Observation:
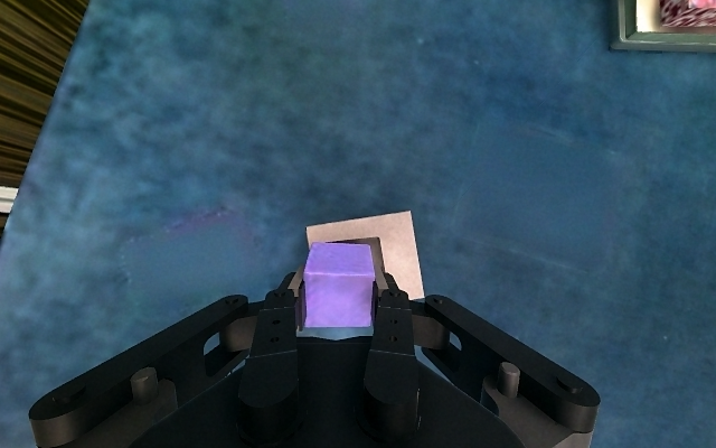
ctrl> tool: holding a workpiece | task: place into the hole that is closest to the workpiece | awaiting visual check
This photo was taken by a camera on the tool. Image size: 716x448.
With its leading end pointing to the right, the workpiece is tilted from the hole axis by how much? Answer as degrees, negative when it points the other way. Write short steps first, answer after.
Leading end at (340, 265)
30 mm back along its center line: (339, 296)
If it were straight, that would be at (337, 272)
The difference has a component of 1.9 px to the right
At about 1.82 px/mm, that's 1.9 / 1.82 = 1.0 mm
Its rear end leans asin(1.0 / 30) = 2° that way, so its leading end points to the left
=> -2
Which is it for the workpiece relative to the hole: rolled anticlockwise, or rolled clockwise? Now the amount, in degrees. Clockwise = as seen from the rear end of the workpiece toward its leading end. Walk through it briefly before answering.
Across its leading end, its midline runs from (311, 265) to (369, 266)
Matched to the hole, that would run from (312, 270) to (368, 261)
So it's rolled about 10° clockwise
=> 10° clockwise
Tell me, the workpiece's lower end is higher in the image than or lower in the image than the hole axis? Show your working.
Leading end at (340, 265), hole at (354, 266)
Gap along the axis ≈ 17.3 mm
Pushed straight in, it lands at (341, 263)
Its miss has a component of 3.8 px toward the top of the picture
Scale that way ≈ 1.37 px/mm
Offset = 3.8 / 1.37 = 2.8 mm
=> Higher
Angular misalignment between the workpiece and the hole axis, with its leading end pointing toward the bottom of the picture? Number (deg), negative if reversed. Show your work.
Leading end at (340, 265)
30 mm back along its center line: (339, 296)
If it were straight, that would be at (337, 272)
The difference has a component of 24.8 px toward the bottom of the picture
At about 1.84 px/mm, that's 24.8 / 1.84 = 13.5 mm
Its rear end leans asin(13.5 / 30) = 27° that way, so its leading end points toward the top of the picture
=> -27
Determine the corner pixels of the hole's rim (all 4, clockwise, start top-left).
(321, 243), (379, 234), (388, 291), (329, 300)
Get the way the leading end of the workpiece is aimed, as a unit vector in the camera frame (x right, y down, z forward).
[-0.04, -0.40, 0.91]
